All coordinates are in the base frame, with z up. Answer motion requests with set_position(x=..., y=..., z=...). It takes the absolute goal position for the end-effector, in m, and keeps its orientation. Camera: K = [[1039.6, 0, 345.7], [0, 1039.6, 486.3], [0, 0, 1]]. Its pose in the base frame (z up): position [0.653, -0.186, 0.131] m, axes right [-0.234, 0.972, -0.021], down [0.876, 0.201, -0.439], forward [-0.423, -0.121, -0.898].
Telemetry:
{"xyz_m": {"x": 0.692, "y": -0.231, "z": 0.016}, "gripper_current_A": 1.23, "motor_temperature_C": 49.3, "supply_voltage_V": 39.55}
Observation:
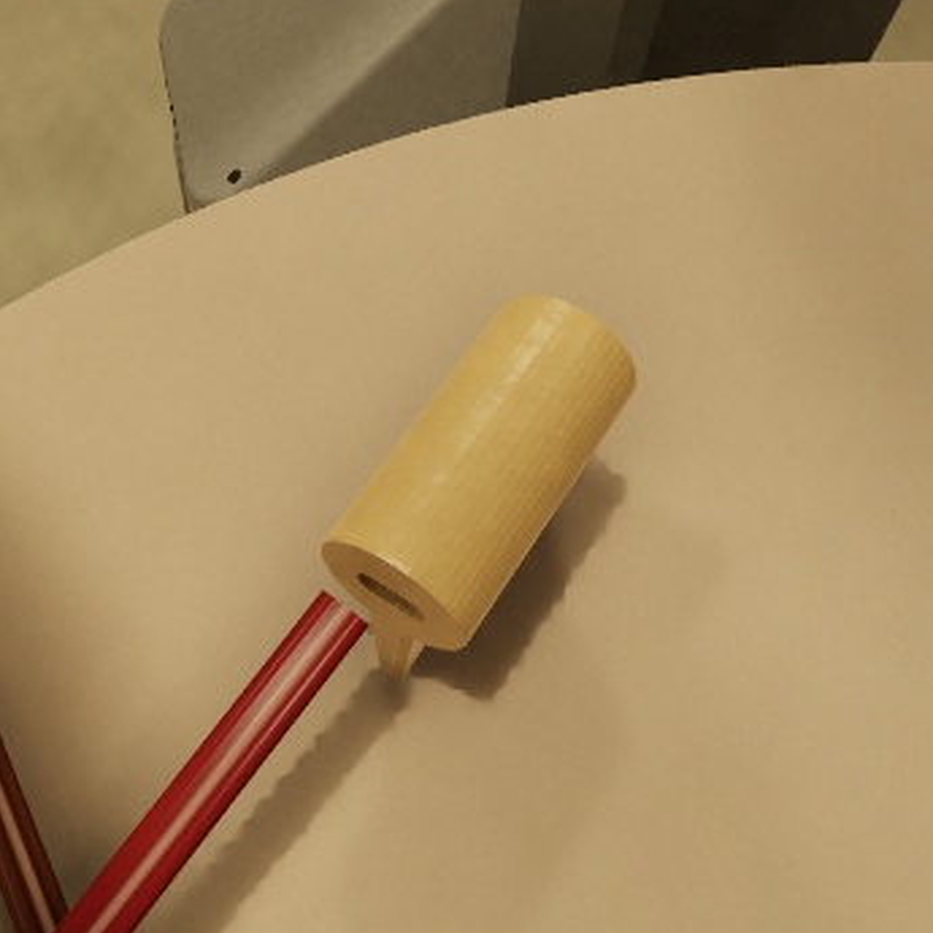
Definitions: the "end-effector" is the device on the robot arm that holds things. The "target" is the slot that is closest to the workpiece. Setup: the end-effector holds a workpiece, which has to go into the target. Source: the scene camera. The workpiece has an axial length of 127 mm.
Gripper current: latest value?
1.23 A
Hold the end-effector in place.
set_position(x=0.692, y=-0.231, z=0.016)
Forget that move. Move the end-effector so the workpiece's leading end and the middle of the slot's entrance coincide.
set_position(x=0.689, y=-0.227, z=0.013)
